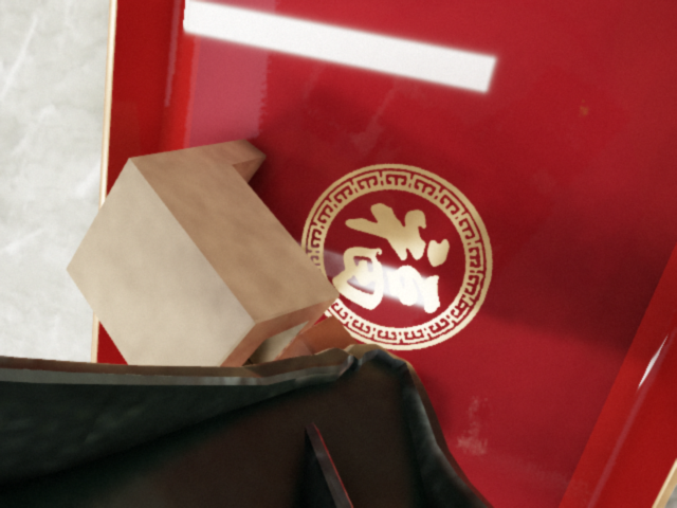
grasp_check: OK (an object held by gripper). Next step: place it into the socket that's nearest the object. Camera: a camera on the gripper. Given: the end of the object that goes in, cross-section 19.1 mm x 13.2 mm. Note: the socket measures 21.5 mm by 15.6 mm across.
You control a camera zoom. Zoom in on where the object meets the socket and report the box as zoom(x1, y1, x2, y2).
zoom(140, 230, 380, 470)
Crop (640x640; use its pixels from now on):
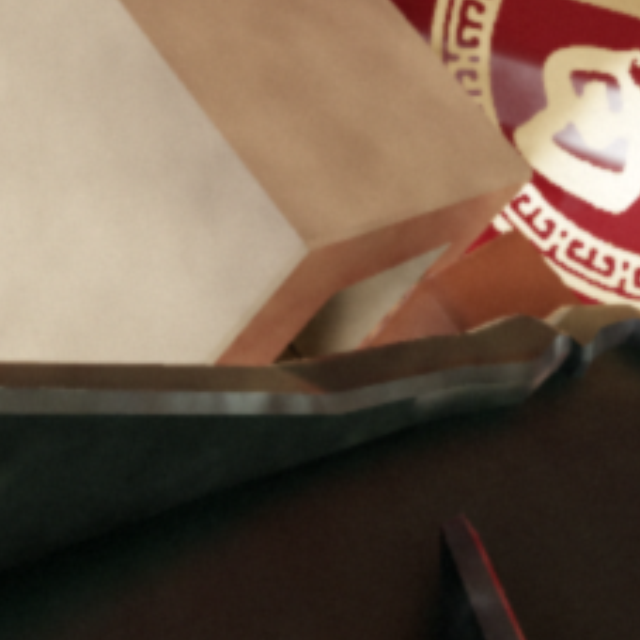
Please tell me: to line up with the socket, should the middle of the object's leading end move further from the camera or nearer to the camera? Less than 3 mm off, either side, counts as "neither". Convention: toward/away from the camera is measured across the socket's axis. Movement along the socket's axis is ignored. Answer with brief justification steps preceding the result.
Leading end at (406, 311), socket at (330, 339)
Gap along the axis ≈ 4.0 mm
Pushed straight in, it lands at (376, 272)
Its miss has a component of 24.4 px nearer to the camera
Scale that way ≈ 2.83 px/mm
Offset = 24.4 / 2.83 = 8.6 mm
Answer: further
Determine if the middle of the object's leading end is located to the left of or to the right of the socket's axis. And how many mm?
right, 6.2 mm
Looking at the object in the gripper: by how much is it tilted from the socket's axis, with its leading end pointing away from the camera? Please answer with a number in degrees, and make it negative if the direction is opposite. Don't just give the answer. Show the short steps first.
Leading end at (406, 311)
10 mm back along its center line: (482, 409)
If it were straight, that would be at (483, 410)
The difference has a component of 1.1 px nearer to the camera
At about 1.7 px/mm, that's 1.1 / 1.7 = 0.6 mm
Its rear end leans asin(0.6 / 10) = 3° that way, so its leading end points further from the camera
Answer: 3
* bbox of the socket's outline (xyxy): [221, 243, 449, 424]
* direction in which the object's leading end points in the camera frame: [-0.62, -0.70, 0.35]
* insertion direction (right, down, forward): [-0.63, -0.73, 0.28]
